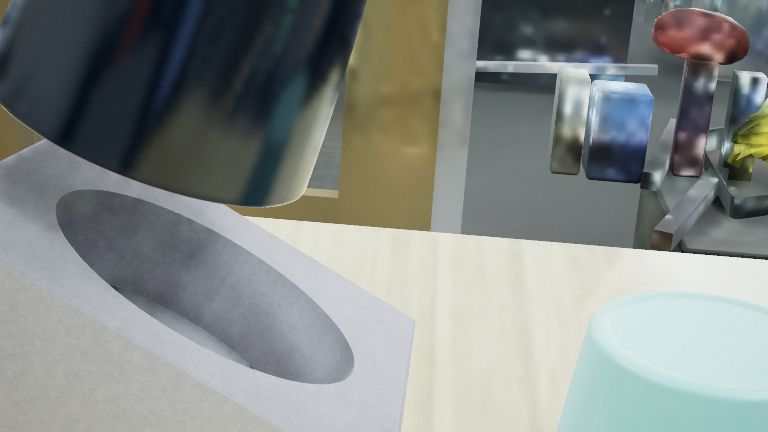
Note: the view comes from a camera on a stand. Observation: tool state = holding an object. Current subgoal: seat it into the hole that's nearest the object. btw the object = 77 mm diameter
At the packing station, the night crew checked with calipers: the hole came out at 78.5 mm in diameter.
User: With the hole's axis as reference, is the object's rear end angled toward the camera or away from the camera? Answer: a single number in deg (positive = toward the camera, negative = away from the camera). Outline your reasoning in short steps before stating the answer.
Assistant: If it were straight, the object would be seen about 76° from end-on
It's seen about 73° from end-on
Its rear end leans 76 - 73 = 3° toward the camera, so its leading end points away from the camera
=> 3
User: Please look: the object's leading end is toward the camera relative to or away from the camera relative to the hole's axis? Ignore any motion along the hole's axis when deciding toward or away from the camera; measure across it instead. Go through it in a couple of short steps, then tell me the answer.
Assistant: Leading end at x=148, y=127, hole at x=209, y=282
Gap along the axis ≈ 24.3 mm
Pushed straight in, it lands at x=98, y=215
Its miss has a component of 3.1 px away from the camera
Scale that way ≈ 1.34 px/mm
Offset = 3.1 / 1.34 = 2.3 mm
=> away
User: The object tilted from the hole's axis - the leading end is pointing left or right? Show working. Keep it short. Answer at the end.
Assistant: Leading end at x=148, y=127
20 mm back along its center line: x=179, y=47
If it were straight, that would be at x=191, y=52
The difference has a component of 12.6 px left
At about 4.52 px/mm, that's 12.6 / 4.52 = 2.8 mm
Its rear end leans asin(2.8 / 20) = 8° that way, so its leading end points right
=> right
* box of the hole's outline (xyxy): [55, 190, 354, 383]
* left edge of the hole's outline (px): x=60, y=197
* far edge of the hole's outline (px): x=227, y=238
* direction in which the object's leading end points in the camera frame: [-0.39, 0.87, 0.29]
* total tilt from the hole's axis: 9°
